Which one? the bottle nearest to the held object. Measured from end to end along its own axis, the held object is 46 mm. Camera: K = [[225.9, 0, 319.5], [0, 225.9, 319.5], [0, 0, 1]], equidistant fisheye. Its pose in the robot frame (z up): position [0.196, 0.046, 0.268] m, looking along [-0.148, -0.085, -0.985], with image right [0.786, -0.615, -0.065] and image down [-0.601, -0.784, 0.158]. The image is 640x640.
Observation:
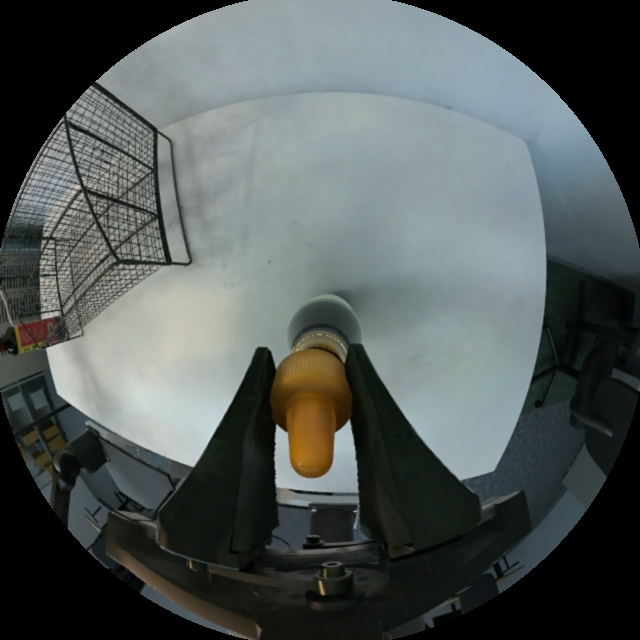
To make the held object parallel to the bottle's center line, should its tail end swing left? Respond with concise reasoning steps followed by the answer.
Leading end at (311, 382)
30 mm back along its center line: (311, 431)
If it were straight, that would be at (300, 422)
The difference has a component of 12.1 px right
At about 3.31 px/mm, that's 12.1 / 3.31 = 3.7 mm
Its tail end leans asin(3.7 / 30) = 7° that way, so its leading end points left
Answer: yes
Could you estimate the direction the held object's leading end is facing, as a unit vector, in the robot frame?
[-0.01, 0.15, -0.99]
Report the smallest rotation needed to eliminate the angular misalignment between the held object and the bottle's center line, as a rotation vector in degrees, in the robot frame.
[-9, 0, 0]
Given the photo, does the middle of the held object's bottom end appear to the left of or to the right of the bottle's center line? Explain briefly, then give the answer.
Leading end at (311, 382), bottle at (317, 374)
Gap along the axis ≈ 5.0 mm
Pushed straight on, it lands at (312, 377)
Its miss has a component of 4.3 px left
Scale that way ≈ 2.28 px/mm
Offset = 4.3 / 2.28 = 1.9 mm
Answer: left
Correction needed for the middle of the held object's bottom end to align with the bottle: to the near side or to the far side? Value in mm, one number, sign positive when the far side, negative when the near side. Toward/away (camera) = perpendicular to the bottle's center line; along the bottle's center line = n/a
-1.9
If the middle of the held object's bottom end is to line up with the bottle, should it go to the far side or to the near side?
near side
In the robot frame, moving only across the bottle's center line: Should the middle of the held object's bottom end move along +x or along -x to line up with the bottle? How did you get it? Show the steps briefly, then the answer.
Move right ≈ 1.9 mm, along [0.64, -0.77, 0.00]
Move to the far side ≈ -1.9 mm, along [-0.77, -0.64, 0.00]
x: 1.9 × 0.64 + -1.9 × -0.77 = 2.7 mm
Answer: +x
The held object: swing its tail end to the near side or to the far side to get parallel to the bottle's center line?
near side
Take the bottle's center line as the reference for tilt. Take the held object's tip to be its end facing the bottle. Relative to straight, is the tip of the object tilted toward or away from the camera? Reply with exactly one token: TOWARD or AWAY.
TOWARD
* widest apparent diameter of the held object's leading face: 73 px
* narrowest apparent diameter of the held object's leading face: 62 px
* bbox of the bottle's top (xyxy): [288, 346, 346, 399]
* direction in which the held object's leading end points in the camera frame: [-0.04, -0.27, 0.96]
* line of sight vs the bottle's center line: 23 degrees
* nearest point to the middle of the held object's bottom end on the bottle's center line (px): (316, 379)
